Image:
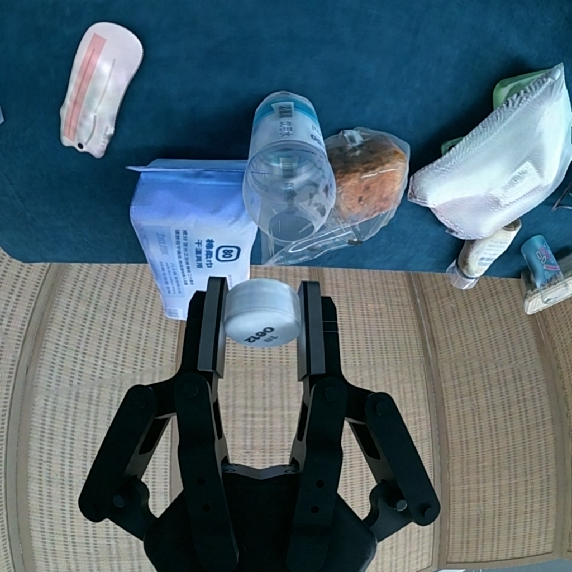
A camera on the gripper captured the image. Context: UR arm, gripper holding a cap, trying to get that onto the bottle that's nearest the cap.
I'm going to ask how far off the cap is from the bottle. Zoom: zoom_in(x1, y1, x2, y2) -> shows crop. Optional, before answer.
zoom_in(160, 170, 350, 360)
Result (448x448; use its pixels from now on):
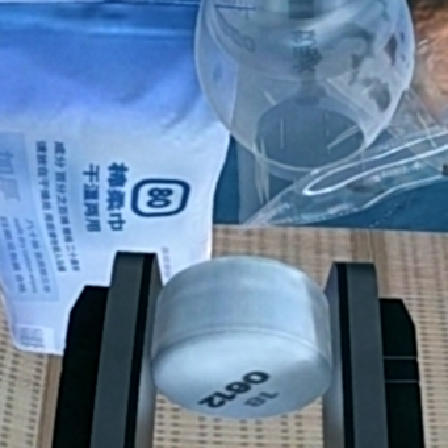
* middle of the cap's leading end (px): (242, 305)
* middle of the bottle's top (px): (311, 189)
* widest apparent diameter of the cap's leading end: 170 px
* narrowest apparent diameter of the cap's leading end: 96 px
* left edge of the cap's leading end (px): (158, 306)
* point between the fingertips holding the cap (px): (242, 312)
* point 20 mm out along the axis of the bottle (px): (315, 268)
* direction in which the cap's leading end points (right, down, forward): [-0.03, -0.80, 0.60]
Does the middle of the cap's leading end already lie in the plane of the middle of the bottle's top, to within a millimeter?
no
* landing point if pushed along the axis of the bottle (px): (245, 160)
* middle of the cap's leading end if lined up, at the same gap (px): (318, 328)
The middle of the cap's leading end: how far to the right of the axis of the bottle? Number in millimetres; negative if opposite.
-14.0
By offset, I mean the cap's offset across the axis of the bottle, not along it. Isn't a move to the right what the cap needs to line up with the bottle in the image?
Yes
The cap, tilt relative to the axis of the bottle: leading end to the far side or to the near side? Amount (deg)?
6.6 degrees to the far side
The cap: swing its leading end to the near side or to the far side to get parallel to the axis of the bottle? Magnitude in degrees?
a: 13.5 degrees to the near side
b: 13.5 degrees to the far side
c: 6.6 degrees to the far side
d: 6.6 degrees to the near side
d
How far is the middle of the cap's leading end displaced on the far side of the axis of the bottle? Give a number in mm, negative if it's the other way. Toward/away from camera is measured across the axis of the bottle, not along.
-10.2
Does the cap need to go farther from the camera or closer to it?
Farther from the camera, by 10.2 mm.
